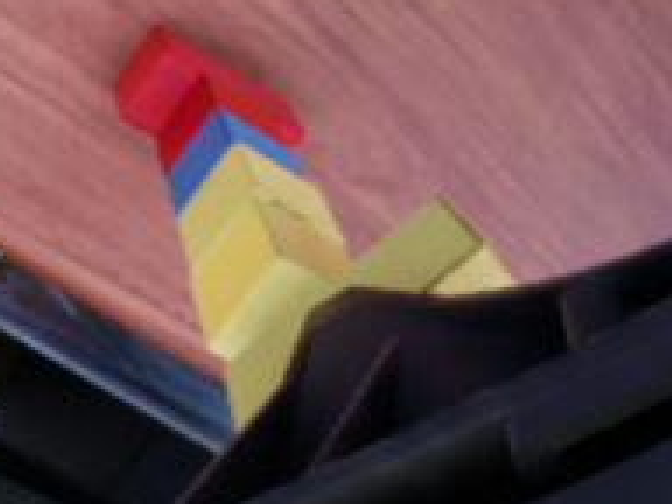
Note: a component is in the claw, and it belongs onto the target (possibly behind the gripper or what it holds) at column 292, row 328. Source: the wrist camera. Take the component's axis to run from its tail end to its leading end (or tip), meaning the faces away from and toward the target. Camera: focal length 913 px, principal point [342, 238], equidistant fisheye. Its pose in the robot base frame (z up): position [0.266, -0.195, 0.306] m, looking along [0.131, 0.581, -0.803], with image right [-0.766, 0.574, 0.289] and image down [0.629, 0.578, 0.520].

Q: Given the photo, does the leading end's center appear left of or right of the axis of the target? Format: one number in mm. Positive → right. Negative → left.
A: 15.7

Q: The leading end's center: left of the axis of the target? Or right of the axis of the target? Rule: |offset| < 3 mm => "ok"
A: right

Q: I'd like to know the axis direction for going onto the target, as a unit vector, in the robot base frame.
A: [0.00, 0.00, -1.00]

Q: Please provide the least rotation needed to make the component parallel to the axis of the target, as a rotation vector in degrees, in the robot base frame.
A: [-11, 3, 0]

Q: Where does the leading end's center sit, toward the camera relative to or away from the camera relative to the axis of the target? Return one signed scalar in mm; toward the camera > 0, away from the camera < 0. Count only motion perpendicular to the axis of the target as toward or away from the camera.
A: 1.1

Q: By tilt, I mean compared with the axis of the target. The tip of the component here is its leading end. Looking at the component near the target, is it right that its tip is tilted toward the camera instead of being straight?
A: No

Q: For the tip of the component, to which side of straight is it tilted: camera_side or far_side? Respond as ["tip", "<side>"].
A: ["tip", "far_side"]

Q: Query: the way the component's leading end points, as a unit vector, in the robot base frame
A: [0.05, 0.19, -0.98]

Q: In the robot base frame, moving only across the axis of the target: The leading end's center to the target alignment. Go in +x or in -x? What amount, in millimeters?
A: +x, 15.2 mm

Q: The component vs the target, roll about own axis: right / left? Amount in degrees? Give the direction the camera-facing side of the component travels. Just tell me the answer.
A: right, 17 deg

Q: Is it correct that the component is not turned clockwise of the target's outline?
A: No

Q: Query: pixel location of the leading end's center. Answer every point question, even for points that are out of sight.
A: [367, 324]

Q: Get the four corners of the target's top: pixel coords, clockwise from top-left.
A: [279, 255], [377, 302], [304, 392], [205, 353]

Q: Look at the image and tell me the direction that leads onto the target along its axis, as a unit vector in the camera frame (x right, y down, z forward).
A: [-0.29, -0.52, 0.80]

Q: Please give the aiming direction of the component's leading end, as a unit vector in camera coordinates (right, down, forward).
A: [-0.22, -0.37, 0.90]

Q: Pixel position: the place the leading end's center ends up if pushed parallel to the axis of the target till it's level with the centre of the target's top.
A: [352, 296]
